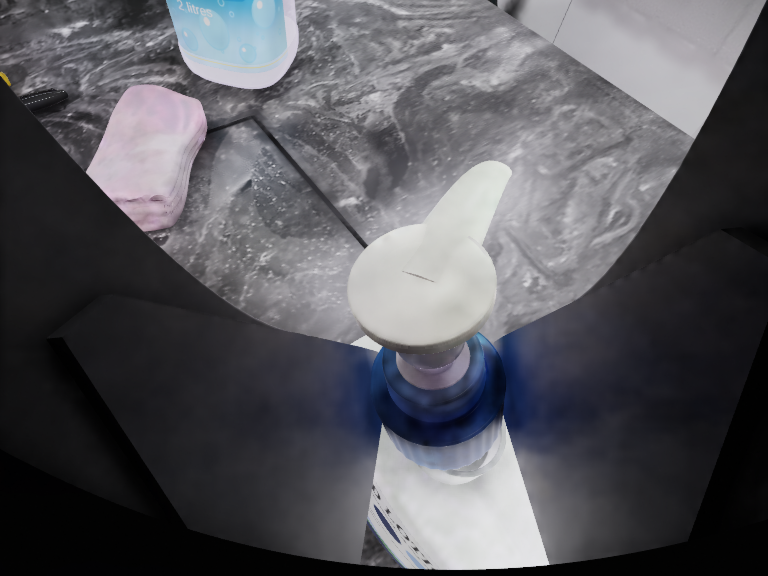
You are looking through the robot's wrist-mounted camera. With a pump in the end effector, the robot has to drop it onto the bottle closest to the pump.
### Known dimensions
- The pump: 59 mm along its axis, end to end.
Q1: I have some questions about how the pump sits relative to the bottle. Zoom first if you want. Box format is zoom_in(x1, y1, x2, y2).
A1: zoom_in(340, 166, 750, 576)
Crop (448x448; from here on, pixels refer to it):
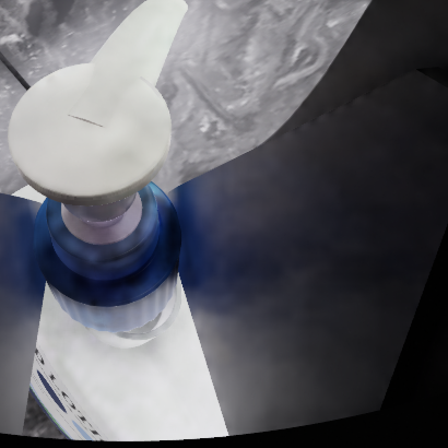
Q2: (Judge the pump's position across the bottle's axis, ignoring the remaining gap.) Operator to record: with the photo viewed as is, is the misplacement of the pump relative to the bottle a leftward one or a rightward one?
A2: Leftward
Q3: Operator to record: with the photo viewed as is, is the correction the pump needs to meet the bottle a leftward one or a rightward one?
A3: Rightward
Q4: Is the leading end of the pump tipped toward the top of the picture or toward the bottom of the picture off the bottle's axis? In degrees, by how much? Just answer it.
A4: down, 4°
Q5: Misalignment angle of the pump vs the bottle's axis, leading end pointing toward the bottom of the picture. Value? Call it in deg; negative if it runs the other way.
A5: 4
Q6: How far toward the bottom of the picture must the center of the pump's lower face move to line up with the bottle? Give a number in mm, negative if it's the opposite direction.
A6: 1
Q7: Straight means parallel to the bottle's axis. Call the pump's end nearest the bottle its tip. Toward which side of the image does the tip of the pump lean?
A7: Right
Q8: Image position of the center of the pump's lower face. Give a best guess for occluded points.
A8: (111, 266)
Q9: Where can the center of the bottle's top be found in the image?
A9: (131, 284)
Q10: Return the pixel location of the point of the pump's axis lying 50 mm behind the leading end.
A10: (92, 149)
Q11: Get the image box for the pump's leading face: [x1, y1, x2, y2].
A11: [48, 208, 177, 333]
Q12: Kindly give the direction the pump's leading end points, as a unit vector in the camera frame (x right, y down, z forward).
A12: [0.17, 0.58, 0.80]
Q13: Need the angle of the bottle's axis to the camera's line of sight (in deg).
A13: 21°
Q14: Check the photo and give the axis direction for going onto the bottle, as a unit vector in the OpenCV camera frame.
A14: [-0.10, 0.52, 0.85]
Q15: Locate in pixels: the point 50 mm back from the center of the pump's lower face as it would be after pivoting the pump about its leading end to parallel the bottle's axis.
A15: (183, 168)
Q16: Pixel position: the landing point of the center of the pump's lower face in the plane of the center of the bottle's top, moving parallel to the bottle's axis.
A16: (103, 277)
